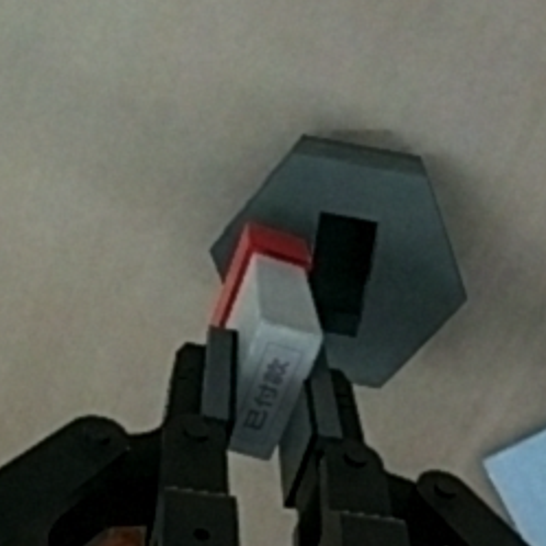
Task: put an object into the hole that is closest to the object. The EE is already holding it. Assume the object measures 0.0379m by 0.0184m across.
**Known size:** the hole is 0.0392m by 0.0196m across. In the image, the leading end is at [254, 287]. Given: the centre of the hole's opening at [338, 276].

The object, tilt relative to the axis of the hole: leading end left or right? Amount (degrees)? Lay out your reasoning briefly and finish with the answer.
Leading end at [254, 287]
50 mm back along its center line: [262, 362]
If it were straight, that would be at [224, 355]
The difference has a component of 38.7 px right
At about 4.14 px/mm, that's 38.7 / 4.14 = 9.3 mm
Its tail end leans asin(9.3 / 50) = 11° that way, so its leading end points left
Answer: Left, 11°
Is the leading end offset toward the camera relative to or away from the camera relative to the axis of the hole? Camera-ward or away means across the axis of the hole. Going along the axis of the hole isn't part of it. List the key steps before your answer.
Leading end at [254, 287], hole at [338, 276]
Gap along the axis ≈ 12.9 mm
Pushed straight in, it lands at [260, 273]
Its miss has a component of 19.7 px away from the camera
Scale that way ≈ 3.0 px/mm
Offset = 19.7 / 3.0 = 6.6 mm
Answer: Away
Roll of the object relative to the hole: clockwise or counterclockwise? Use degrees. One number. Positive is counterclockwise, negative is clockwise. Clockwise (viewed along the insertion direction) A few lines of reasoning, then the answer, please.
Across its leading end, its midline runs from [226, 278] to [283, 296]
Matched to the hole, that would run from [224, 283] to [284, 291]
So it's rolled about 11° clockwise
Answer: -11
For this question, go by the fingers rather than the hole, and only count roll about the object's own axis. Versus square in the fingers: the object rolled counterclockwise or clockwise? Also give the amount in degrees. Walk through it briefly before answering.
Across its leading end, its midline runs from [226, 278] to [283, 296]
Square in the fingers, that would run from [225, 281] to [284, 293]
So it's rolled about 7° clockwise
Answer: Clockwise, 7°
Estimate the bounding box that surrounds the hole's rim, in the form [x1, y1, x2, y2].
[297, 210, 381, 338]
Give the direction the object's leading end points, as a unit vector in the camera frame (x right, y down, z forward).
[0.00, -0.27, 0.96]
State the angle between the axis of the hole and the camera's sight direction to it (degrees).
19°
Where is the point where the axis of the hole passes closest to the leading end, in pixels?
[336, 289]
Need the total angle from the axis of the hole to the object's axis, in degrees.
11°
